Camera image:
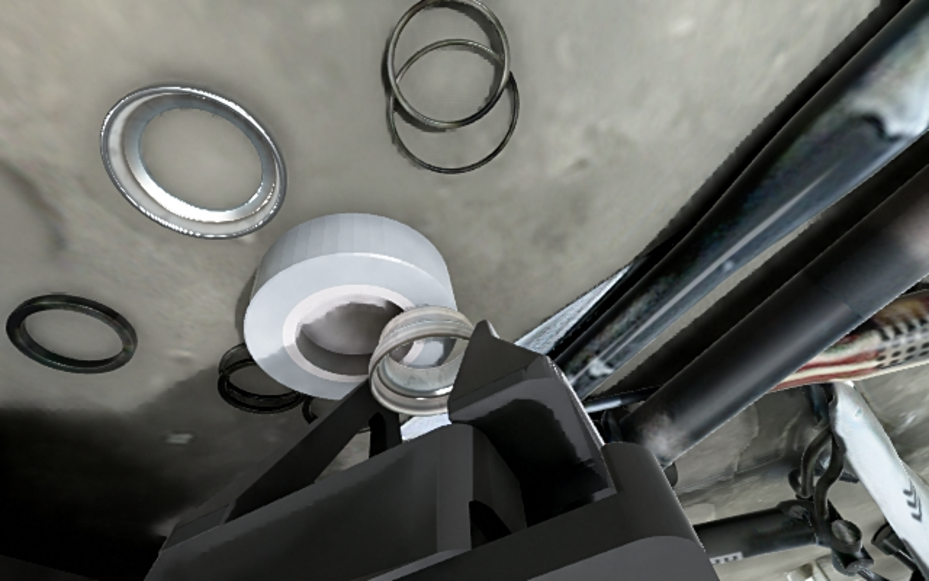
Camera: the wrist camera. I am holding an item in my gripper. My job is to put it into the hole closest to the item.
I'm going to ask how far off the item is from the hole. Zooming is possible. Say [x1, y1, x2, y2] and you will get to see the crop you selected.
[200, 110, 670, 580]
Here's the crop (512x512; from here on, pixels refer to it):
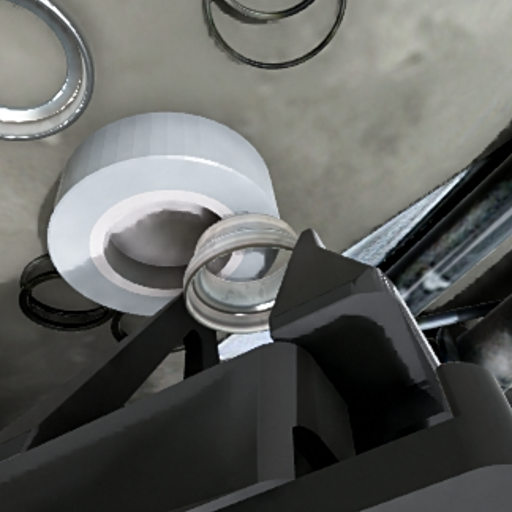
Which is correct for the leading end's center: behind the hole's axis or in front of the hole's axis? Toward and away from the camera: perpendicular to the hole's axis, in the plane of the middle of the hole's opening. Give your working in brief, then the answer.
Leading end at (247, 250), hole at (170, 248)
Gap along the axis ≈ 2.9 mm
Pushed straight in, it lands at (246, 244)
Its miss has a component of 2.9 px away from the viewer
Scale that way ≈ 2.14 px/mm
Offset = 2.9 / 2.14 = 1.4 mm
So: Behind
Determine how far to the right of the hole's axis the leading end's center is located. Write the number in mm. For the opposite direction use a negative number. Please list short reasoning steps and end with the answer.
Leading end at (247, 250), hole at (170, 248)
Gap along the axis ≈ 2.9 mm
Pushed straight in, it lands at (246, 244)
Its miss has a component of 75.9 px to the right
Scale that way ≈ 3.11 px/mm
Offset = 75.9 / 3.11 = 24.4 mm
So: 24.4
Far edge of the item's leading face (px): (247, 284)
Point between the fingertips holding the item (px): (256, 275)
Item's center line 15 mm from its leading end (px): (252, 286)
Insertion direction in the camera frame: [-0.17, -0.65, 0.74]
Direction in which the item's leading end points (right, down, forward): [-0.17, -0.64, 0.75]
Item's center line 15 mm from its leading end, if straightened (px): (252, 286)
